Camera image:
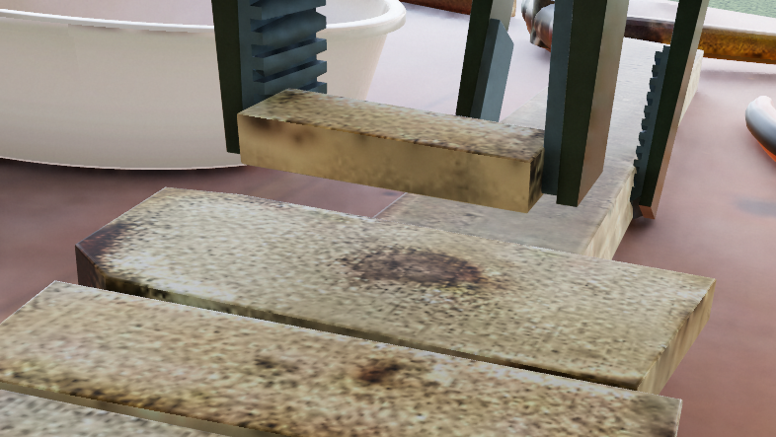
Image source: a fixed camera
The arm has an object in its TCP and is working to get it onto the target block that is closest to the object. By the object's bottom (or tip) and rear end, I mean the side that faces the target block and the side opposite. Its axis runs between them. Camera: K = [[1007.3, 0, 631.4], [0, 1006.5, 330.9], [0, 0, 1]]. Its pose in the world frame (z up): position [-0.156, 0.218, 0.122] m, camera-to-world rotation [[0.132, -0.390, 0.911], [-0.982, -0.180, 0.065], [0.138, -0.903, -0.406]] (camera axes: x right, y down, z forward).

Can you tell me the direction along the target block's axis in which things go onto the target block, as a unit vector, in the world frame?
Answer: [0.00, 0.00, -1.00]
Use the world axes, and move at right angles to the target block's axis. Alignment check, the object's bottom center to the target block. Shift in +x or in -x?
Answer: -x
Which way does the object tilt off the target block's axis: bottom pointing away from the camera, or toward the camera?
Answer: Away
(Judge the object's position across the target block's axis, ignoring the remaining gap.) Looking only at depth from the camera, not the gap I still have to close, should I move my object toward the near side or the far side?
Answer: Toward the near side.
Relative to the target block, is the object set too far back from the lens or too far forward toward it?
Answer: Too far back from the lens, 8.4 mm.
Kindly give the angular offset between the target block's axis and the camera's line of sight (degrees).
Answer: 68°
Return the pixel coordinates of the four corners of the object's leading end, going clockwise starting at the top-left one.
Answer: [241, 164], [289, 135], [556, 180], [530, 215]
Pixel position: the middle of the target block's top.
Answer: [396, 272]
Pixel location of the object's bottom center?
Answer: [402, 173]
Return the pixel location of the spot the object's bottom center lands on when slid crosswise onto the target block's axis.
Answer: [400, 187]
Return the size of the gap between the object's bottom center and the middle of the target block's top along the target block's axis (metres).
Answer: 0.0149 m
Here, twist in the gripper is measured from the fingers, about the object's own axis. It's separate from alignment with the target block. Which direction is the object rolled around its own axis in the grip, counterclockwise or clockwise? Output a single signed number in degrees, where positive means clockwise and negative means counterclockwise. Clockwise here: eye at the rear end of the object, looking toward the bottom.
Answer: +1
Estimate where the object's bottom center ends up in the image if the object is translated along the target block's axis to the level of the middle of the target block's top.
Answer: [398, 254]
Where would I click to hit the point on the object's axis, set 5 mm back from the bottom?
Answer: [402, 144]
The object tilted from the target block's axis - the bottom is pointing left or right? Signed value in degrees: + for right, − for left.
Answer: +3
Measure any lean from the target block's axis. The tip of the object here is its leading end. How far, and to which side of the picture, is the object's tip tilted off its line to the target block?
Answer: 3° to the right
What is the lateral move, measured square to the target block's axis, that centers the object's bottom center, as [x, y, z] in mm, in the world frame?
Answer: [-8.1, -2.4, 0.0]
